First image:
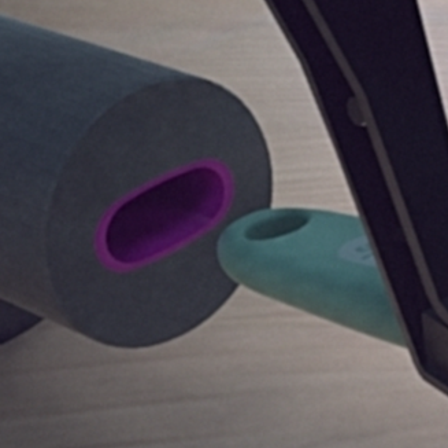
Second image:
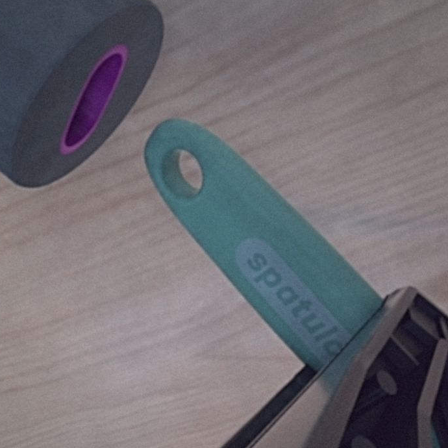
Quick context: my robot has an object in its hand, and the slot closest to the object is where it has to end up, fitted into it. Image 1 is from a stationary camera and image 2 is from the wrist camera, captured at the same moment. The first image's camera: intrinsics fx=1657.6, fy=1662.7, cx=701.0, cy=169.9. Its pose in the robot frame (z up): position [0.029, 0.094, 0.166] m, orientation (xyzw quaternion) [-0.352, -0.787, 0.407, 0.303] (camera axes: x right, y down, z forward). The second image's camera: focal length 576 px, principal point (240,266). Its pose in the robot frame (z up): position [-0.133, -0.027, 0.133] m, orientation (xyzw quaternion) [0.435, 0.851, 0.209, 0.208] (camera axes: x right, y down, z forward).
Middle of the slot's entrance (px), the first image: (166,214)
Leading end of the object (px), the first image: (240,235)
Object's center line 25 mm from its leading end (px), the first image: (372,273)
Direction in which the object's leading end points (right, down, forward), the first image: [-0.77, -0.14, 0.62]
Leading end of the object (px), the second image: (154,131)
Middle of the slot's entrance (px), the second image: (93,102)
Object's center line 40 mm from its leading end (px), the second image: (332,321)
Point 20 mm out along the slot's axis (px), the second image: (192,183)
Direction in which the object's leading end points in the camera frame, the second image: [-0.68, -0.73, 0.06]
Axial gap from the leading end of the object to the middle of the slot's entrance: 10.5 mm
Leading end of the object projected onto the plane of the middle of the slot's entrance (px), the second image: (102,88)
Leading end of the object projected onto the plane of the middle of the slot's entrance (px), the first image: (183,214)
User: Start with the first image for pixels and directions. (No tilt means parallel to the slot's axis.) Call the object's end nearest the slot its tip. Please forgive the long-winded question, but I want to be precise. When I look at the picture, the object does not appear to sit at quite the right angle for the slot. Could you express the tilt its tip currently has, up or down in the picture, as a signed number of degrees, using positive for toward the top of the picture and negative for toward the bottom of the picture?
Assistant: -3°
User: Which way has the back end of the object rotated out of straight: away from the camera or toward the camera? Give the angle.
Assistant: Toward the camera, 8°
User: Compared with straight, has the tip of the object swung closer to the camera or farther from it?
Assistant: farther
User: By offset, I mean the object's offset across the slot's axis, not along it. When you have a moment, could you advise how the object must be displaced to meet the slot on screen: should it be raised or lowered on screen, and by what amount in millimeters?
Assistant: Lowered, 0.8 mm
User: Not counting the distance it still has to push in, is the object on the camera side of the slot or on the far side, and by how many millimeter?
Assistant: On the far side, 2.5 mm.
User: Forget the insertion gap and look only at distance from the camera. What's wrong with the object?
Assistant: Too far from the camera.
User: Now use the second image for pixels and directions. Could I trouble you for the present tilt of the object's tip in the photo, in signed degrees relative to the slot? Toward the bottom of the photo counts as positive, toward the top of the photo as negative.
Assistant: -7°
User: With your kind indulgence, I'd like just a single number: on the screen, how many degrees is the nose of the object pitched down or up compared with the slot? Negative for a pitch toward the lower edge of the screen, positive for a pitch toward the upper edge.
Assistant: +7°
